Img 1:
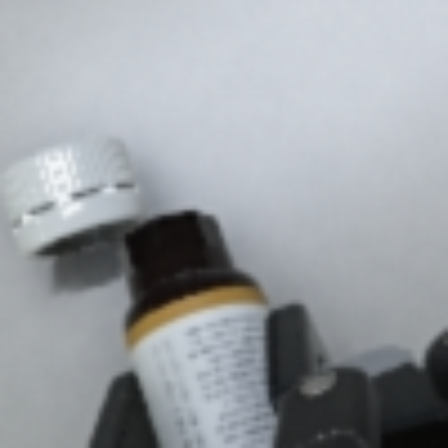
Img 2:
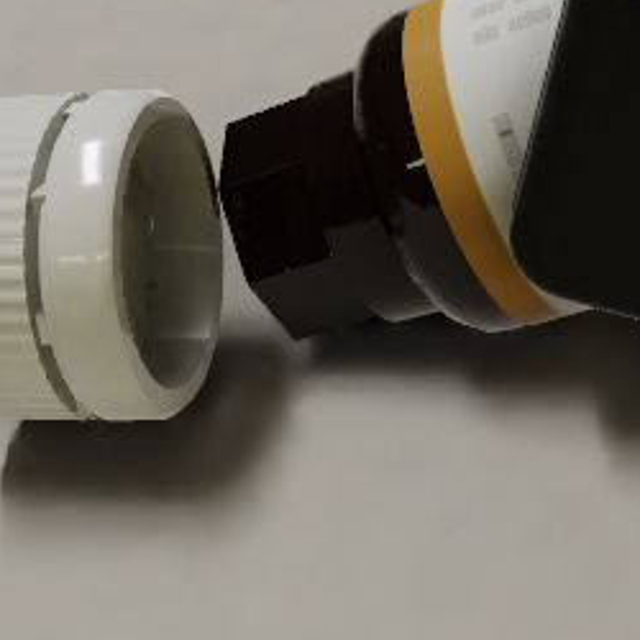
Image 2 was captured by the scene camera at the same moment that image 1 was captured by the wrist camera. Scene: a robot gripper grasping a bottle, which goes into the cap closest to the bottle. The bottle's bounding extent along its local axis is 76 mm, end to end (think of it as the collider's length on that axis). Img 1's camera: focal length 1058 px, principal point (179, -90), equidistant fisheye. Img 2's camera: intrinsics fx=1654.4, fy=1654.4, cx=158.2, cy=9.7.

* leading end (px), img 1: (166, 236)
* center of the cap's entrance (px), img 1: (87, 238)
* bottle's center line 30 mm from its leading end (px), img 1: (222, 395)
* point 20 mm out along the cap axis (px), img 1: (126, 350)
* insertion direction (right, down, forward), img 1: [-0.34, -0.85, 0.41]
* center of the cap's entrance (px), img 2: (172, 251)
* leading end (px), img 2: (278, 227)
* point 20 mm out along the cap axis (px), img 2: (461, 244)
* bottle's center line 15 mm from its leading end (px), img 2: (459, 166)
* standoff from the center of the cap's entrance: 4 mm
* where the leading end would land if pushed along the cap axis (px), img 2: (233, 229)
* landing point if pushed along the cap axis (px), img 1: (159, 217)
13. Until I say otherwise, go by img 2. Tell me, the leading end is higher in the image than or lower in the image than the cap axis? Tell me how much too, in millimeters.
higher, 2 mm
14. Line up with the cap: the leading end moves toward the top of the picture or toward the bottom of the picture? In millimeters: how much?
down, 2 mm
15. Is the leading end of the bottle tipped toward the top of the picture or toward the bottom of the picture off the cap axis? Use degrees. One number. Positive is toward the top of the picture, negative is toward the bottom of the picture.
-15.2
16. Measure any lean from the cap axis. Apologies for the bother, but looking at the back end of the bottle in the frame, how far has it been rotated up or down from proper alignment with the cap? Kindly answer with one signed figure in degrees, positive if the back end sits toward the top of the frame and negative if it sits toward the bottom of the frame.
+15.2°
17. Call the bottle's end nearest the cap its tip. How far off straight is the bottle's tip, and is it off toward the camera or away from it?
7.1°, away from the camera
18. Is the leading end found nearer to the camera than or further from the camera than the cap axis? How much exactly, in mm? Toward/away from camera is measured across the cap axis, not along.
further, 13 mm
